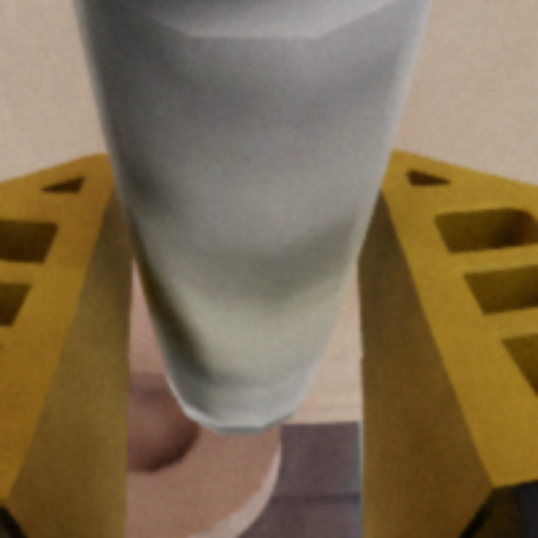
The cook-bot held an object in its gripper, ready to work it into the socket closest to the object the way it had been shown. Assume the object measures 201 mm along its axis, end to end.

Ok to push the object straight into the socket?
Not yet. Tilt the object's back end 10 degrees away from the viewer, pivoting on its leading end. Move the object 22 mm to the left and 9 mm away from the viewer. Then guide it straight in.
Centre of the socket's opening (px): [140, 420]
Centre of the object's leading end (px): [240, 371]
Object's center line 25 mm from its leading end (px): [245, 331]
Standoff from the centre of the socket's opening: 37 mm
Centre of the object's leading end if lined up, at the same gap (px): [116, 354]
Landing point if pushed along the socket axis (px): [244, 434]
